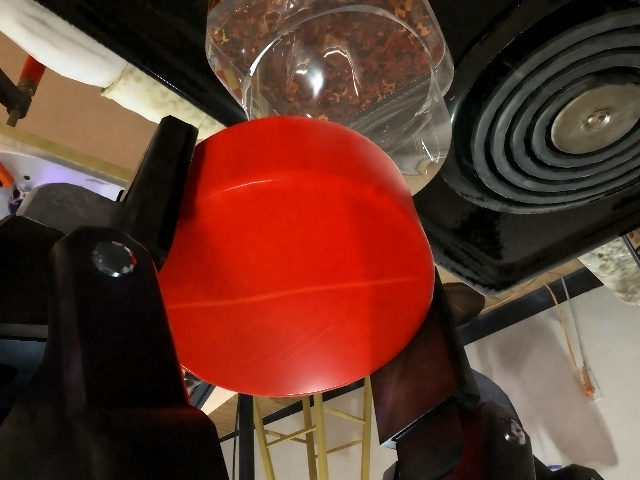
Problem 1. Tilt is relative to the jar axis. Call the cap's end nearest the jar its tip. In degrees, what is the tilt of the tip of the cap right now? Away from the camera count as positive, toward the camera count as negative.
+16°
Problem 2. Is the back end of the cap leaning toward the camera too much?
Yes
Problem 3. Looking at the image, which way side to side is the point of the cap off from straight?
Left
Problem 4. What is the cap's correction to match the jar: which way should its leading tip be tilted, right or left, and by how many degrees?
Right, 2 degrees
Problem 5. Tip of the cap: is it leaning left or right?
Left.
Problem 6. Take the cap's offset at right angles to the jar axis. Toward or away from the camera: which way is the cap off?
Toward the camera
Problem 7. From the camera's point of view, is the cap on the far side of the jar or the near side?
The near side
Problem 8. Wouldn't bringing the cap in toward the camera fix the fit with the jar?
No
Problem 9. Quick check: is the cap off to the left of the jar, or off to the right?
It's off to the left.
